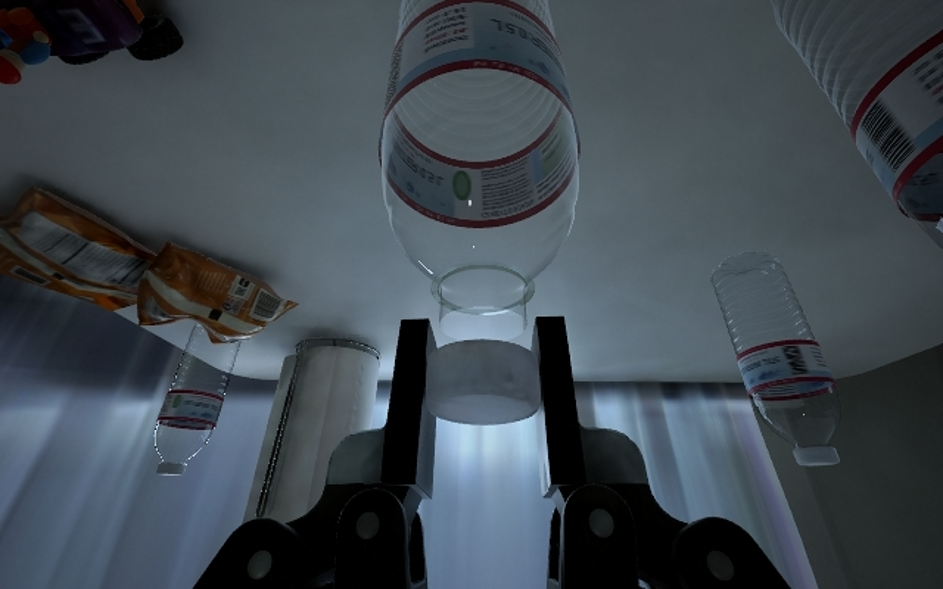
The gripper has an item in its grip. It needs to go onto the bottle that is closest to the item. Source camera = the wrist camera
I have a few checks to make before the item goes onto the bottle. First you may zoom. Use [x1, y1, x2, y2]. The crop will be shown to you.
[370, 260, 570, 460]
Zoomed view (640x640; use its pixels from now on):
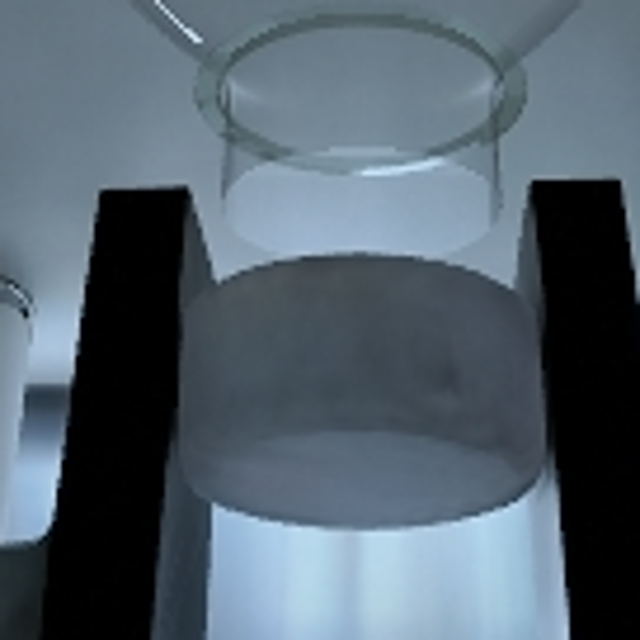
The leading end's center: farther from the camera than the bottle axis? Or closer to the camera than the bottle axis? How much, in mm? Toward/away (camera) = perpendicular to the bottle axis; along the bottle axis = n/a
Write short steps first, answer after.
Leading end at (359, 333), bottle at (360, 212)
Gap along the axis ≈ 9.4 mm
Pushed straight on, it lands at (358, 222)
Its miss has a component of 10.1 px farther from the camera
Scale that way ≈ 5.17 px/mm
Offset = 10.1 / 5.17 = 2.0 mm
So: farther, 2.0 mm
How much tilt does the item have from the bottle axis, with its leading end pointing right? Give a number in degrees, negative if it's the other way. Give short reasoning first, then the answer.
Leading end at (359, 333)
10 mm back along its center line: (359, 461)
If it were straight, that would be at (359, 464)
The difference has a component of 0.4 px left
At about 13.55 px/mm, that's 0.4 / 13.55 = 0.0 mm
Its rear end leans asin(0.0 / 10) = 0° that way
So: 0
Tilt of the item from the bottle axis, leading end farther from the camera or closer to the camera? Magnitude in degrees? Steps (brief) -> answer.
Leading end at (359, 333)
10 mm back along its center line: (359, 461)
If it were straight, that would be at (359, 464)
The difference has a component of 2.4 px closer to the camera
At about 3.38 px/mm, that's 2.4 / 3.38 = 0.7 mm
Its rear end leans asin(0.7 / 10) = 4° that way, so its leading end points farther from the camera
So: farther, 4°
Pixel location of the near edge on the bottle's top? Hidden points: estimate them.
(360, 146)
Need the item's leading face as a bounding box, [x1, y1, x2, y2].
[176, 249, 543, 399]
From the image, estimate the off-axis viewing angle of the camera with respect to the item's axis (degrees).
67°
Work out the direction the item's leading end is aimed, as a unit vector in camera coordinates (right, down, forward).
[0.02, -0.83, 0.55]
